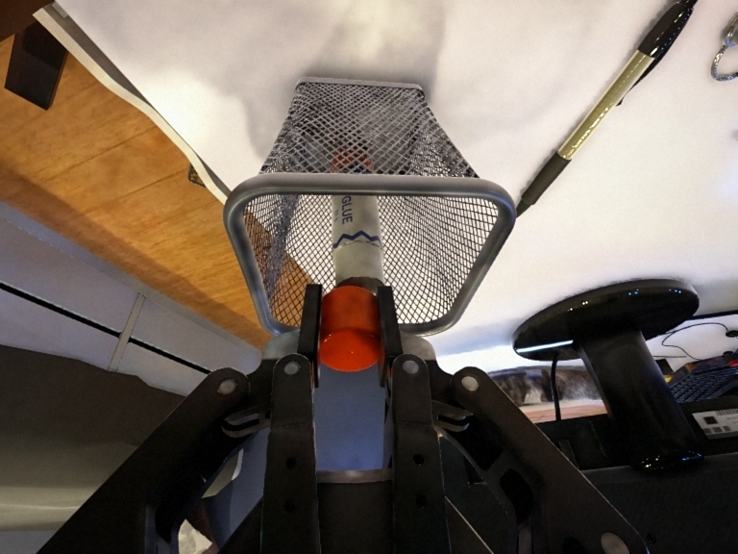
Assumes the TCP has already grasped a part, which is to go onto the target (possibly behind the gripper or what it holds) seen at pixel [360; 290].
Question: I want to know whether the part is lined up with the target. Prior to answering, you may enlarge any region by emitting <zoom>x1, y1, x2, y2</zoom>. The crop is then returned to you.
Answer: <zoom>240, 230, 390, 380</zoom>
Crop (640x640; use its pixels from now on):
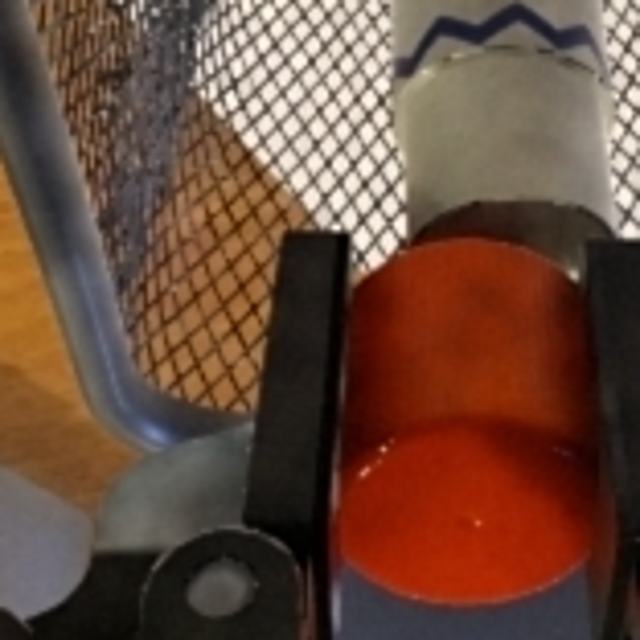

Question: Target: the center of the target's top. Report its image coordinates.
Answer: [513, 259]

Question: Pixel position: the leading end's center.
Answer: [466, 336]

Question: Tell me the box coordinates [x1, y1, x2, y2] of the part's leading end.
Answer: [336, 237, 594, 425]

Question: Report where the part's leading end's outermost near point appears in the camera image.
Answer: [460, 237]

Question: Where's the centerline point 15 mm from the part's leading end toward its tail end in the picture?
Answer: [469, 443]

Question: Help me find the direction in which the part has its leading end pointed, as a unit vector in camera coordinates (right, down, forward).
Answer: [-0.06, -0.62, 0.78]

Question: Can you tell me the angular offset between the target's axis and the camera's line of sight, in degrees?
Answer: 56

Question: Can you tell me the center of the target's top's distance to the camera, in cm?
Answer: 15.5 cm

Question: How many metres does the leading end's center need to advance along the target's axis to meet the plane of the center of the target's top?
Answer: 0.0096 m

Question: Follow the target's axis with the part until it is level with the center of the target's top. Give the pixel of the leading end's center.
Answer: [463, 261]

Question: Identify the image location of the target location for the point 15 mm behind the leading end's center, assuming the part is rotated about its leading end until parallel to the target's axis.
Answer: [471, 466]

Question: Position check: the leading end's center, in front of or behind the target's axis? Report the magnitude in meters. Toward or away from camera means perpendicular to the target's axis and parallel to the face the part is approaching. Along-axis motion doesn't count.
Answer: 0.0002 m in front

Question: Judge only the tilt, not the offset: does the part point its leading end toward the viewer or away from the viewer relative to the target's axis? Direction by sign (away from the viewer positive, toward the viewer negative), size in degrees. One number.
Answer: +15

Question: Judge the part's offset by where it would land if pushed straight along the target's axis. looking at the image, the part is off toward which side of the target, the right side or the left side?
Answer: the left side

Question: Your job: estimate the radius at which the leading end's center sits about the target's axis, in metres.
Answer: 0.0055
